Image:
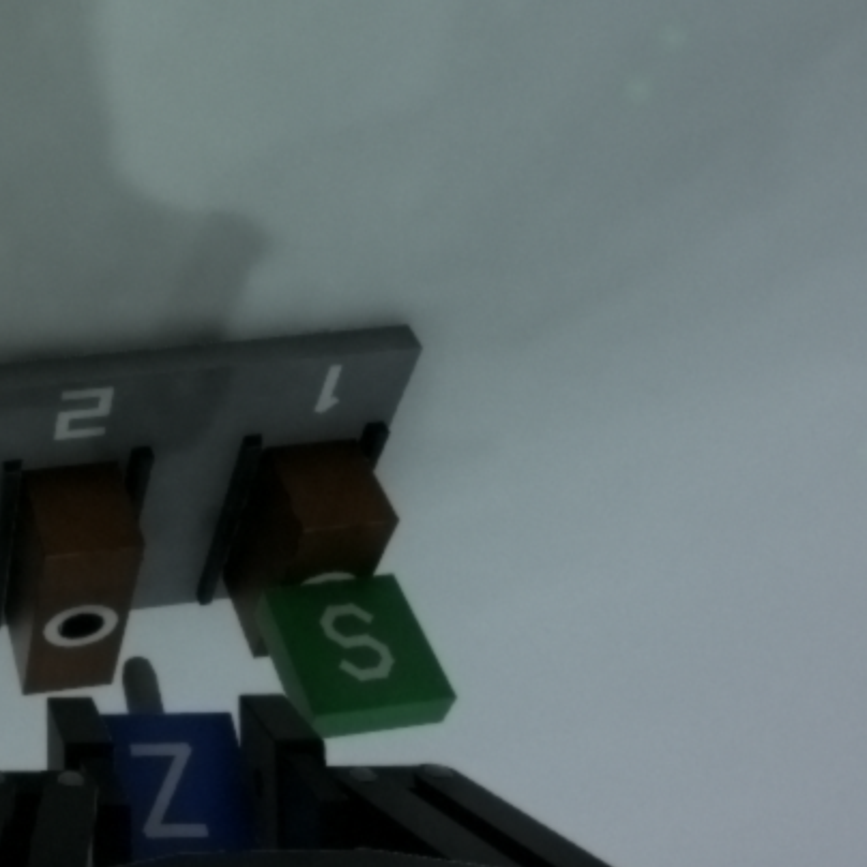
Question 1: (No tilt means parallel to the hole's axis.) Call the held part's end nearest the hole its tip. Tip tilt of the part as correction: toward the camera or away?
As correction, the tip should be tilted 3° toward the camera.
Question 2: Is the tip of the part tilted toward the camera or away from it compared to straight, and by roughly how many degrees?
Away from the camera, 3°
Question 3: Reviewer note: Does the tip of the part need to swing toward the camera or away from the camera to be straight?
The tip needs to swing 3° toward the camera.
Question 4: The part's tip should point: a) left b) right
a
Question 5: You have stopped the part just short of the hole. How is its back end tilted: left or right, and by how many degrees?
Left, 6°
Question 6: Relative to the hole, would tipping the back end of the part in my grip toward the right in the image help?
Yes
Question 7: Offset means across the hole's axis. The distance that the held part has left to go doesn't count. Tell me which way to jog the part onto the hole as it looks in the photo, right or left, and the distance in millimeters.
Left, 8 millimeters
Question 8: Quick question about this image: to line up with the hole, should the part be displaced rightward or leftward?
It should be displaced leftward.
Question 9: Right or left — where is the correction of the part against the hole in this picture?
Left
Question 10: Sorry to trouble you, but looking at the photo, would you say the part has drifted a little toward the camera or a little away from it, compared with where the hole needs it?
toward
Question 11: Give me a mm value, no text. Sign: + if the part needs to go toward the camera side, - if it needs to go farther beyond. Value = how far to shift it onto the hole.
-7
